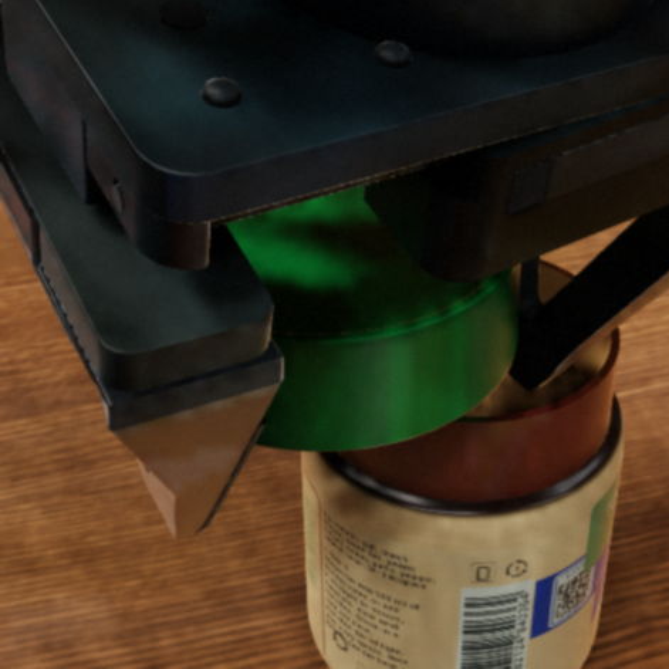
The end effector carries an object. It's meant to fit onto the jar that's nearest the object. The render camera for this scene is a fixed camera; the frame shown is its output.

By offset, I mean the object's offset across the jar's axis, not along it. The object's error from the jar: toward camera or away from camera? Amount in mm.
Toward camera, 20 mm.
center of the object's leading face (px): (329, 328)
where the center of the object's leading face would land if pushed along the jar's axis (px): (330, 385)
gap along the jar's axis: 13 mm
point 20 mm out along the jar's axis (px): (472, 237)
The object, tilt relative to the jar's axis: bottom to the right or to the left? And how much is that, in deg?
right, 1 degree
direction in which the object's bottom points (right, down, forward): [-0.03, 0.81, 0.58]
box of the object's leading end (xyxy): [137, 231, 517, 452]
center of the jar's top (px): (467, 325)
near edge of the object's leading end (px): (317, 452)
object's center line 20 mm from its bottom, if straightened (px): (328, 230)
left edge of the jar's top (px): (314, 322)
